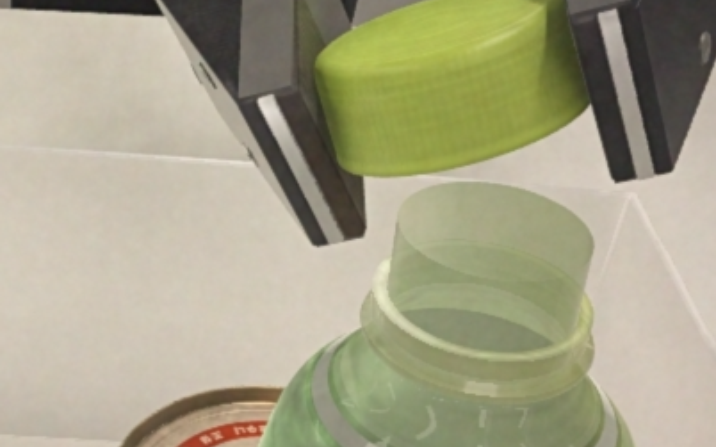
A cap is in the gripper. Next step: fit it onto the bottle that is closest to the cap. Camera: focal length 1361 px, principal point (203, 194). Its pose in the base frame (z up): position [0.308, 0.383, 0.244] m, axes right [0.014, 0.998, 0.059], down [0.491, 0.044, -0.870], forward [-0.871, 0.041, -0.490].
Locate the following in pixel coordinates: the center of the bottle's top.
(494, 228)
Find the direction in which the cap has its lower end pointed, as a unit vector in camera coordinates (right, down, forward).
[0.31, 0.91, 0.29]
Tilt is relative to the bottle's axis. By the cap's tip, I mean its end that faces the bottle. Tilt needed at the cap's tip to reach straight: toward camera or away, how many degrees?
Away, 6°
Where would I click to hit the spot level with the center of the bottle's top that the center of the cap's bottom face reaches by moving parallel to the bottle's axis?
(436, 279)
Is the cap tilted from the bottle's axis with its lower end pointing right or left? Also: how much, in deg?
24 deg right
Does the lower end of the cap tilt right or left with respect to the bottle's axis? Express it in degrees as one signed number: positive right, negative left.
24
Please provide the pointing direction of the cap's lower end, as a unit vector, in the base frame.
[0.20, 0.36, -0.91]
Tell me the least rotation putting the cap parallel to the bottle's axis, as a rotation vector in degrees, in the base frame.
[-21, 12, 0]
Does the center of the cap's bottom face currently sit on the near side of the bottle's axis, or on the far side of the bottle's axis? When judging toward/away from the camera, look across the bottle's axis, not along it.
Near side
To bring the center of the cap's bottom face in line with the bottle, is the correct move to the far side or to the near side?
Far side
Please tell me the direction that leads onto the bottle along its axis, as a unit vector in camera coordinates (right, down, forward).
[-0.06, 0.87, 0.49]
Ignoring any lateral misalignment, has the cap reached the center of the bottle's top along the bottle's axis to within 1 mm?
No
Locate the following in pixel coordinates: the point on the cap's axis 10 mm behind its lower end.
(439, 42)
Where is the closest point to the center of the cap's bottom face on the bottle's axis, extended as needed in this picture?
(522, 80)
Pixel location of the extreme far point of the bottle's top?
(501, 183)
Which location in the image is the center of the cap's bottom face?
(462, 123)
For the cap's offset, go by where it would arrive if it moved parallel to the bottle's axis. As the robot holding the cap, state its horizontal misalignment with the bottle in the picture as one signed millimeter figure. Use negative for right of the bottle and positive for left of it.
+6 mm
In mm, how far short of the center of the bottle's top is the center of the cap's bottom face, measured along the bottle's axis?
21 mm
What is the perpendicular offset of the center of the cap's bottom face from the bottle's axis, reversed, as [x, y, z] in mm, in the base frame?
[-13.1, 9.9, 0.0]
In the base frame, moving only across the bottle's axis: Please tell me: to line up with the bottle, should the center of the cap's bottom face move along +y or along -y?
+y
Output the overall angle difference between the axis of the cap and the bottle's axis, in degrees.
24
